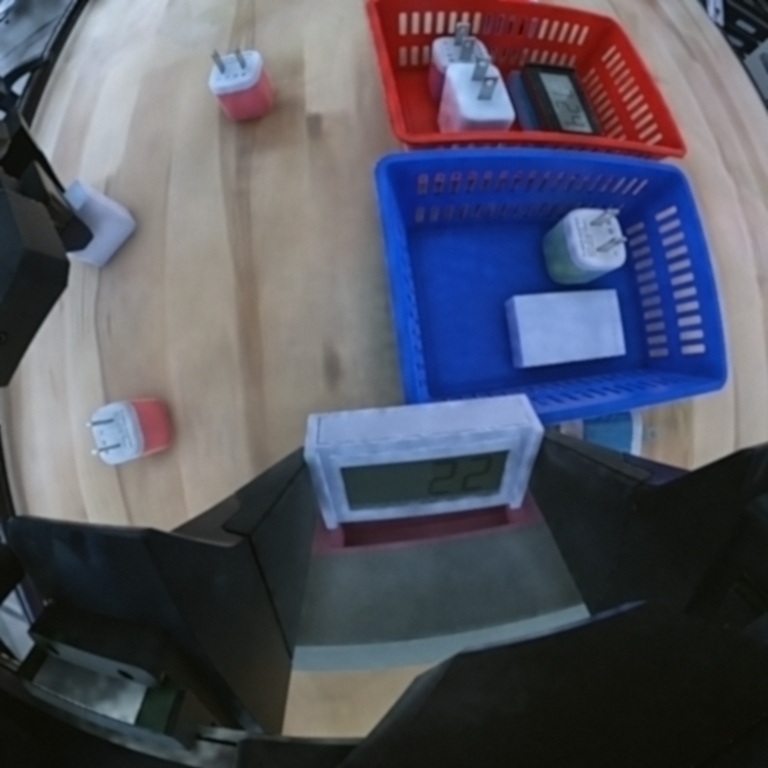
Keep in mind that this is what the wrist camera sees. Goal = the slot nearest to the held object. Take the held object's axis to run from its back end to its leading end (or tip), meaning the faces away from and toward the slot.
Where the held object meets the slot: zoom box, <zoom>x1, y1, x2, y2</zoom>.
<zoom>280, 340, 600, 660</zoom>
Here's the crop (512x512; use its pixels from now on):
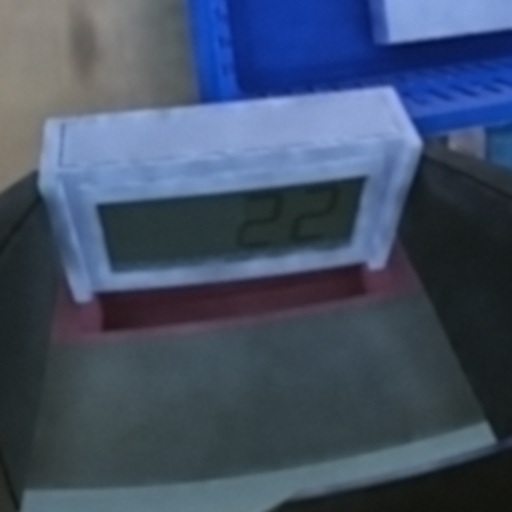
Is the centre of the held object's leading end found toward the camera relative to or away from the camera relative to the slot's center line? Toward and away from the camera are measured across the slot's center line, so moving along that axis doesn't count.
toward
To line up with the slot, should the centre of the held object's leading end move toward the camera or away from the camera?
away
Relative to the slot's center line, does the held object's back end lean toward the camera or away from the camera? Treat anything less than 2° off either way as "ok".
toward
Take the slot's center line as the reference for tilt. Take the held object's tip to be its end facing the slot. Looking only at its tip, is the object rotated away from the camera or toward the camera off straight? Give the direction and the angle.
Away from the camera, 5°
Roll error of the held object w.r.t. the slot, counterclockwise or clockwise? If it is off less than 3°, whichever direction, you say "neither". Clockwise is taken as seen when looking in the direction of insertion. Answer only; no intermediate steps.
neither
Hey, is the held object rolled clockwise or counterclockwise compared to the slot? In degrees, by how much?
0°
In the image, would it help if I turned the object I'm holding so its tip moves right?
Yes
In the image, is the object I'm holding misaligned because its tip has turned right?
No
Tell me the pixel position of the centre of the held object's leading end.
[228, 258]
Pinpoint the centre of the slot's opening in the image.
[234, 277]
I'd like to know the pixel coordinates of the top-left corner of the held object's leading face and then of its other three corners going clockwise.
[78, 241], [363, 211], [384, 269], [76, 303]
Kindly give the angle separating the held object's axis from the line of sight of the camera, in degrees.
35°
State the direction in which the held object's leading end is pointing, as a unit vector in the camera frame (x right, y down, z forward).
[0.06, 0.79, 0.60]
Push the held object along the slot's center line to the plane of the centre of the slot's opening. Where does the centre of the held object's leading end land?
[231, 289]
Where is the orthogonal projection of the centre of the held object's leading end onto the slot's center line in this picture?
[231, 246]
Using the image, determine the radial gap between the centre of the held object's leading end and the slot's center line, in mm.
3.0 mm
